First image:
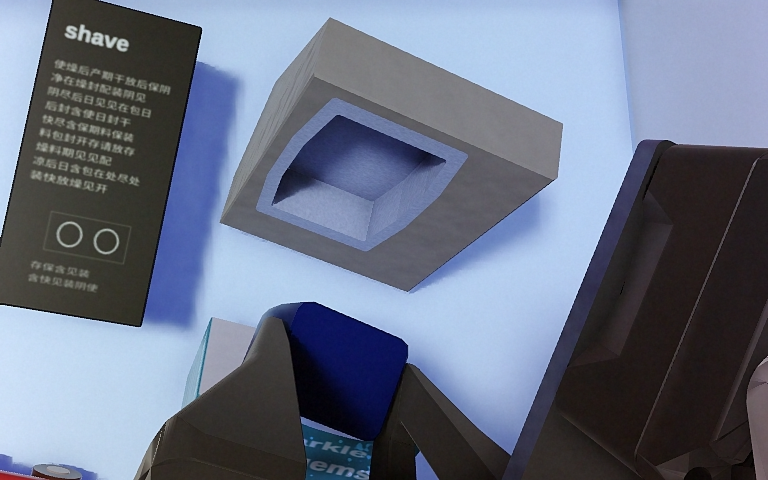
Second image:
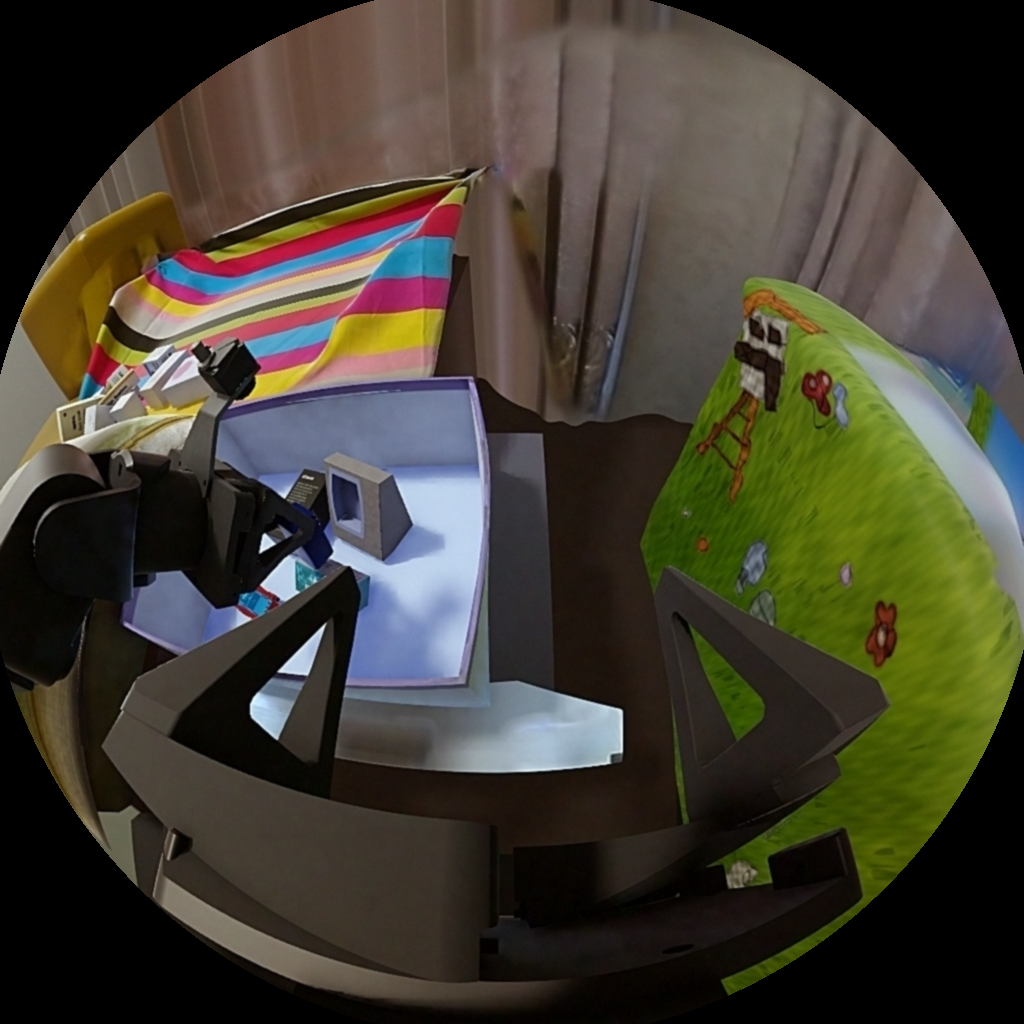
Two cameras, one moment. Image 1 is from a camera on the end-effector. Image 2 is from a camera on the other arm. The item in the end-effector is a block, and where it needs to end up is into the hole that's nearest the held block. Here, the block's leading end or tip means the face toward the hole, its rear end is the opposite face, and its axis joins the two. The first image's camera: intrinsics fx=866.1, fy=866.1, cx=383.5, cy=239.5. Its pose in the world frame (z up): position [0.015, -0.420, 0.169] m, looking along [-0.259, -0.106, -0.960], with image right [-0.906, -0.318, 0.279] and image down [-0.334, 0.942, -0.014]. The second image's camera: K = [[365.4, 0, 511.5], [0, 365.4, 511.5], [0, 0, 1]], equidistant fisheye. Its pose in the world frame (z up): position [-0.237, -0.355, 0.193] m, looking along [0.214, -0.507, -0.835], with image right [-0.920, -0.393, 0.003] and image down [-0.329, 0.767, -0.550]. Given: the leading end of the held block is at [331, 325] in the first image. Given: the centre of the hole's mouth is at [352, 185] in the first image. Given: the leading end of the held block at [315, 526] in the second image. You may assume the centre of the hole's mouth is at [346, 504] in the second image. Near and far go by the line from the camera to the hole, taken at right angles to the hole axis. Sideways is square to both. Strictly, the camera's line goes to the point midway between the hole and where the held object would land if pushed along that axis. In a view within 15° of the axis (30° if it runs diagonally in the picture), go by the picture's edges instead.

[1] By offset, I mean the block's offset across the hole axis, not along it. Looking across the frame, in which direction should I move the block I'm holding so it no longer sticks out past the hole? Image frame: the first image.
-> To the left.

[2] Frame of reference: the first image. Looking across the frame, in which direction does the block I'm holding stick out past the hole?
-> To the right.

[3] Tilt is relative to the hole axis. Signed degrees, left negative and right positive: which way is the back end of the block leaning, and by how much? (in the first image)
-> -8.0°

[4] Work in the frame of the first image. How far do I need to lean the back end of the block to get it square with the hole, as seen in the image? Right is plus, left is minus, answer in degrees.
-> 8.0°

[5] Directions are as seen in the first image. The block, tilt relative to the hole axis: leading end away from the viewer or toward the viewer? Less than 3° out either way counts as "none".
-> toward

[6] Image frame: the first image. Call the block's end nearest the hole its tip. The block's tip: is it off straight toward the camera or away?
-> Toward, by 14.3°.

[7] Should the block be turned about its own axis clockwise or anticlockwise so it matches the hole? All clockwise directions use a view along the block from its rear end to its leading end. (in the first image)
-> clockwise

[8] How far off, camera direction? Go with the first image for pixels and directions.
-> 2 mm too close to the camera.

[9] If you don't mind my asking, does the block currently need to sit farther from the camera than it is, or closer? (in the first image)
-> farther
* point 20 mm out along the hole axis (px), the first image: [336, 249]
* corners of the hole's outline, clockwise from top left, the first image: [328, 110], [455, 164], [371, 244], [263, 203]
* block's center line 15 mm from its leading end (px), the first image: [308, 383]
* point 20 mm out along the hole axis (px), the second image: [331, 515]
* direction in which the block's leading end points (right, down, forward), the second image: [0.46, -0.66, 0.60]
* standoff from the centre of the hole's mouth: 42 mm
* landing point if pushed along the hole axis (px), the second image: [347, 502]
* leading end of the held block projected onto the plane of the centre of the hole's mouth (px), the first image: [363, 184]
